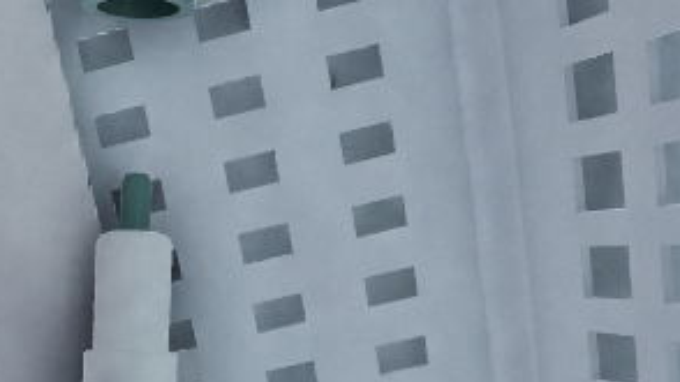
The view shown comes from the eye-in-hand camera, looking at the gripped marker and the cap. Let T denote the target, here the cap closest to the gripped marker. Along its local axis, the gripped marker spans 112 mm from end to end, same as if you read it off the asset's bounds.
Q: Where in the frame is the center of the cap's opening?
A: (138,8)
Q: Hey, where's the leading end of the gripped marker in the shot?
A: (136,171)
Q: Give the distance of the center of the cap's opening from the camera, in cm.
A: 13.3 cm
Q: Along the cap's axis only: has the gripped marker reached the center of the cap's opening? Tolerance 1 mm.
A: no
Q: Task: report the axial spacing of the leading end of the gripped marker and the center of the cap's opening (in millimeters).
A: 18.6 mm
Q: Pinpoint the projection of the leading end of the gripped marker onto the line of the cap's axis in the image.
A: (133,169)
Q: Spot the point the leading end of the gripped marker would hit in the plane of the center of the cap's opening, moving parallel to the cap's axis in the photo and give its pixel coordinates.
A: (141,14)
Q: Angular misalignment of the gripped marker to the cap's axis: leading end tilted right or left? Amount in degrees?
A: 0°
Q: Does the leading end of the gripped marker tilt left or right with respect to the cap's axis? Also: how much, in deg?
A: 0°
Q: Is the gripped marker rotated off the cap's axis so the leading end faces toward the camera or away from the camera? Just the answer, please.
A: away
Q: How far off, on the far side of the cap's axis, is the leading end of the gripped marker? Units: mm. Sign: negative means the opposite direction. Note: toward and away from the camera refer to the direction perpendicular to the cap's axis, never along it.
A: 3.0
